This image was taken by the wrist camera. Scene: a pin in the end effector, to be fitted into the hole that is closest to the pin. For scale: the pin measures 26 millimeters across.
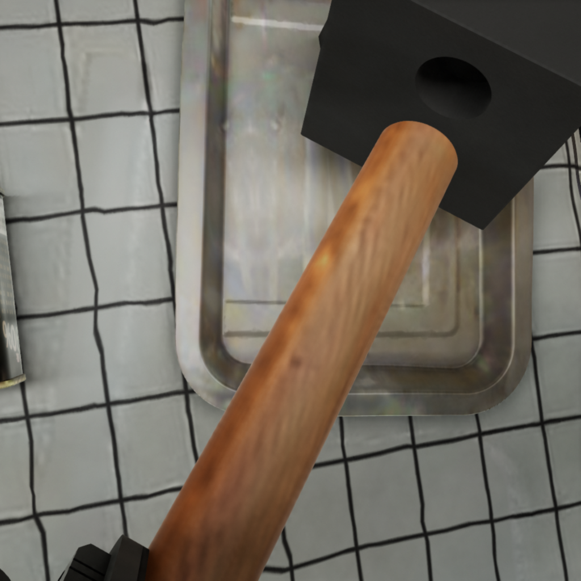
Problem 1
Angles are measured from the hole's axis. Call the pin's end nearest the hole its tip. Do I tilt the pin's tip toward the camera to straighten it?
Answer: Yes.
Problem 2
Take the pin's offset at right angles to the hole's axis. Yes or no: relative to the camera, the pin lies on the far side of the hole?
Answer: No
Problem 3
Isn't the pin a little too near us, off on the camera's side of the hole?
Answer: Yes
